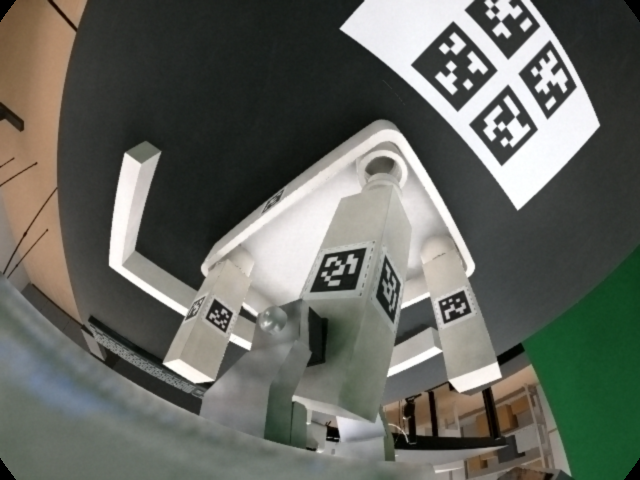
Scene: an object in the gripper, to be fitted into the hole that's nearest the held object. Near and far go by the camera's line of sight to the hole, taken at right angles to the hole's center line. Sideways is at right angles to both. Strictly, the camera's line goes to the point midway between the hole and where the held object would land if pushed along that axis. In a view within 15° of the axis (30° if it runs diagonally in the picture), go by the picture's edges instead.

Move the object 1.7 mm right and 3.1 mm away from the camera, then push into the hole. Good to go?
Not yet. That move goes the wrong way. Swing the object's back end 16 degrees right and 6 degrees towards the camera, pivoting on its leading end. Move the object 1.7 mm right and 3.1 mm towards the camera. Then slide it straight in.
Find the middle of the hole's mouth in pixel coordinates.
(383,174)
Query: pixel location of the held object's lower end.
(383,186)
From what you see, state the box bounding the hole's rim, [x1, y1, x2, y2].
[364, 156, 401, 191]
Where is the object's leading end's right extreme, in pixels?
(399,184)
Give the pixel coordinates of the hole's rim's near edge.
(378,156)
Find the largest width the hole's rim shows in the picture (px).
38 px
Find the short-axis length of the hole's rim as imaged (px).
34 px
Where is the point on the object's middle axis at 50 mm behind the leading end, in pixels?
(368,245)
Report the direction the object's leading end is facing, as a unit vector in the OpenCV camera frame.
[0.31, -0.71, 0.63]
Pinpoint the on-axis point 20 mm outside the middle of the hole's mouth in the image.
(387,187)
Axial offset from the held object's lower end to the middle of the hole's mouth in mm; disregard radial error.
10.7 mm
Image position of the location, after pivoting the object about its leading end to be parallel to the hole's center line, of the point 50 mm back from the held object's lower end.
(395,233)
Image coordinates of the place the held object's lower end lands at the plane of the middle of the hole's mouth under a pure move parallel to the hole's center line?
(381,179)
